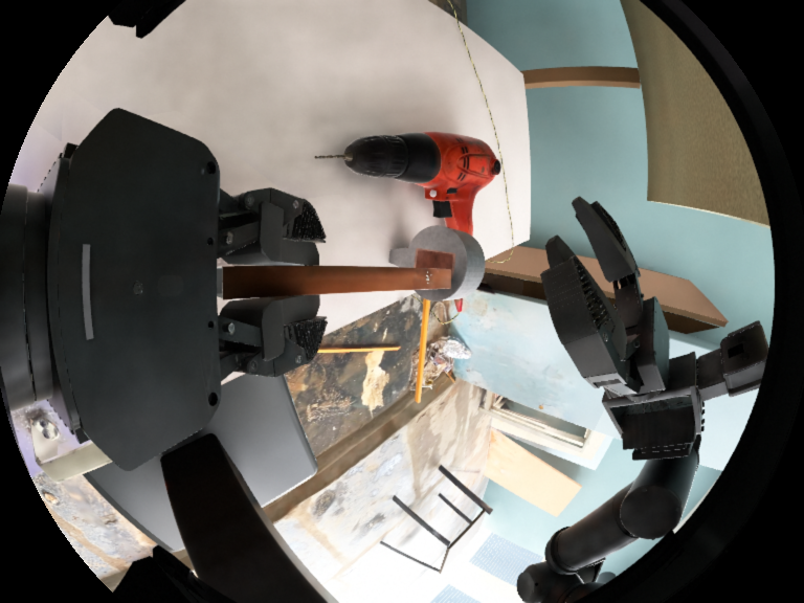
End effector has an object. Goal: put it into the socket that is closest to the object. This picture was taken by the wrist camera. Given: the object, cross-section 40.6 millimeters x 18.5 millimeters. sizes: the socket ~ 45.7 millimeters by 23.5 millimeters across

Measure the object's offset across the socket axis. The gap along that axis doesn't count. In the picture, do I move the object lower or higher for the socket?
Move it higher in the picture.
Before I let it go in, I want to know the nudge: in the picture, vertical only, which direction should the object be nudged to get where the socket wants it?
Up
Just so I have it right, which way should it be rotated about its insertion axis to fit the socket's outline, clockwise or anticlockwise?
Clockwise
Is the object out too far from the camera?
No
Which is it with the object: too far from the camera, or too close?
Too close to the camera, 7 mm.
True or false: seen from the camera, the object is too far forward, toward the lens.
True
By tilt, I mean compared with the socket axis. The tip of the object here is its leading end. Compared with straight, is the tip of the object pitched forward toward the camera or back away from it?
The tip is pitched forward toward the camera.
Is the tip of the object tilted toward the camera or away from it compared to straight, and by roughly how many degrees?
Toward the camera, 5°
